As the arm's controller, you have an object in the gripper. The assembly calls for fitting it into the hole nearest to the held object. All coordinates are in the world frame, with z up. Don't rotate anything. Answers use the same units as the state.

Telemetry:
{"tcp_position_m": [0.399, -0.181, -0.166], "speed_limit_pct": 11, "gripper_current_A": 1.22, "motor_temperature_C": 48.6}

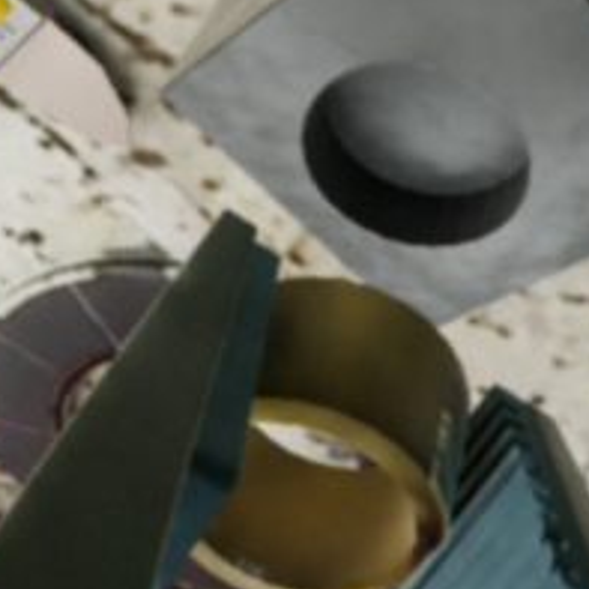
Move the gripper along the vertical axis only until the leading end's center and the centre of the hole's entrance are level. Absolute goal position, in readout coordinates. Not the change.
[0.399, -0.181, -0.203]
